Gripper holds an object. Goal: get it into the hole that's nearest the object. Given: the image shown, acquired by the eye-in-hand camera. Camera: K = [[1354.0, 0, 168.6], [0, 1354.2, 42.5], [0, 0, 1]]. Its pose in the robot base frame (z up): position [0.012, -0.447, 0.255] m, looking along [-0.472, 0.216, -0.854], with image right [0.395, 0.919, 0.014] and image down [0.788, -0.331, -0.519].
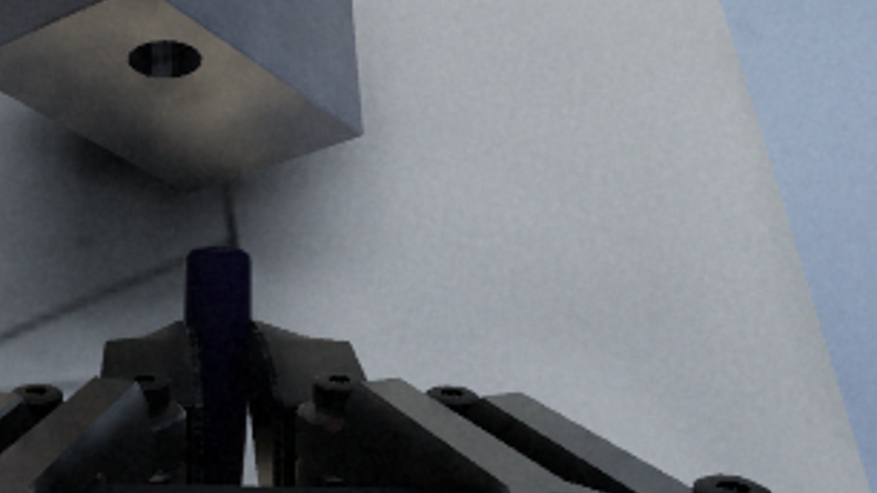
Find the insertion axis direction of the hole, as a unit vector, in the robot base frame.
[-0.92, 0.39, 0.00]
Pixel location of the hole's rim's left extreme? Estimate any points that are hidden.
(127, 60)
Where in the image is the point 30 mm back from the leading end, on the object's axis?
(216, 440)
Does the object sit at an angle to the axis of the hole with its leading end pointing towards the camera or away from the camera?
towards
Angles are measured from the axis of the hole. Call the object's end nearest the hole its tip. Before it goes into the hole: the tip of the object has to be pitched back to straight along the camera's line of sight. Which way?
Away from the lens
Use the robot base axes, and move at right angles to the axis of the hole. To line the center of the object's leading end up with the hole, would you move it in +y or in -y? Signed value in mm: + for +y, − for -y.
-8.3
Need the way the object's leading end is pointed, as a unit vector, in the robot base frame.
[-0.89, 0.41, 0.18]
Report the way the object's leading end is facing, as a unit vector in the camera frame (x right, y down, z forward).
[0.02, -0.93, 0.35]
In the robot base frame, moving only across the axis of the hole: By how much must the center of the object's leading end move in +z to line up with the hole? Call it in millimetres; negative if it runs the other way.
+5.6
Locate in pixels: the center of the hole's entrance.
(164, 59)
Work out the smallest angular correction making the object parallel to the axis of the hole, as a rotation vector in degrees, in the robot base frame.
[-4, -10, 1]
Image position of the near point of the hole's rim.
(164, 40)
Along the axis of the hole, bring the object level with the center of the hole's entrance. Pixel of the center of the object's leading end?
(214, 76)
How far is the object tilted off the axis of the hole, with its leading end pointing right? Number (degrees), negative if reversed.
+2
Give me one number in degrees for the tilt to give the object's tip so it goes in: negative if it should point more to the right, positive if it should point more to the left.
+2°
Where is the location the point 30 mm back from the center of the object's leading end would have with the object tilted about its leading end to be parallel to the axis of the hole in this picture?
(222, 434)
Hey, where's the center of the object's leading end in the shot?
(218, 253)
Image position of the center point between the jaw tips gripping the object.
(216, 335)
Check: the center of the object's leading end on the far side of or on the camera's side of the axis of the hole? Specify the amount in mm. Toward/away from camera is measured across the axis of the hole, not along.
far side, 5.9 mm
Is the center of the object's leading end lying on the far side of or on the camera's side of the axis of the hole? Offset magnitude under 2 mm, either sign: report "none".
far side
